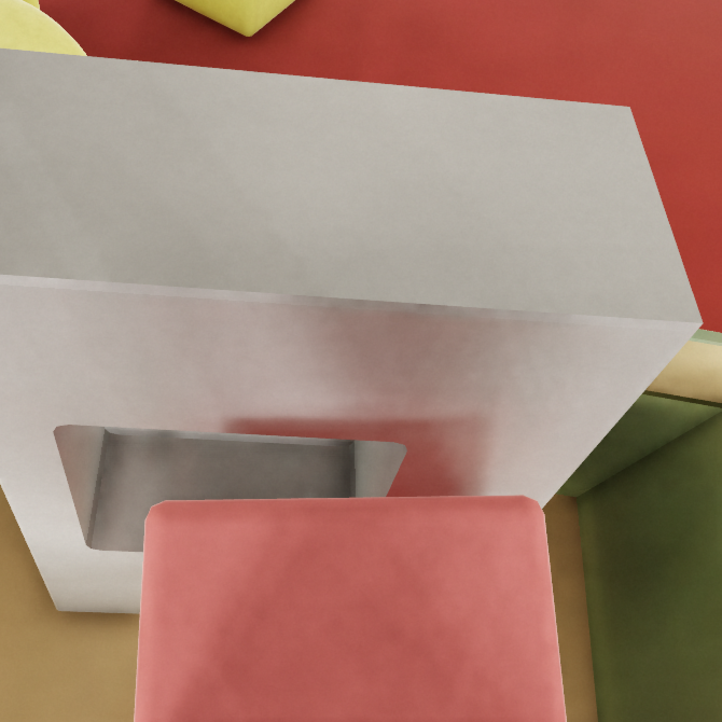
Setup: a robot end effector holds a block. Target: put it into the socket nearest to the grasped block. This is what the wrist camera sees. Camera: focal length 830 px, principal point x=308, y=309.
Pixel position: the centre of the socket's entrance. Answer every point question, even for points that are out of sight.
x=228, y=503
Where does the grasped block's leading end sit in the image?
x=341, y=517
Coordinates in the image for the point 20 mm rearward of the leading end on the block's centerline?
x=344, y=631
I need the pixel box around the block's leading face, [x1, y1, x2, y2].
[147, 492, 541, 534]
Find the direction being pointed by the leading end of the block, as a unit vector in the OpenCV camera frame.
[-0.01, -0.94, 0.35]
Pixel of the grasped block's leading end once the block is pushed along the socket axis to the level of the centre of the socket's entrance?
x=340, y=476
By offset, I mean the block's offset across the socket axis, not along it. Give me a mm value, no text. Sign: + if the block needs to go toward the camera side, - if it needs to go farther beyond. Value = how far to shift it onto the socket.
-14.0
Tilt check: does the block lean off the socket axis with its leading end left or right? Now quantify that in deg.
Left, 1°
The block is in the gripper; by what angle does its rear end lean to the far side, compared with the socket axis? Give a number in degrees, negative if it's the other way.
+16
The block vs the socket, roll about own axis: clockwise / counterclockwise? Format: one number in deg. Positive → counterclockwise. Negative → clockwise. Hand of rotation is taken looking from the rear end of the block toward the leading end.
+8
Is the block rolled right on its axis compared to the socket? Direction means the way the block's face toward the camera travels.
No
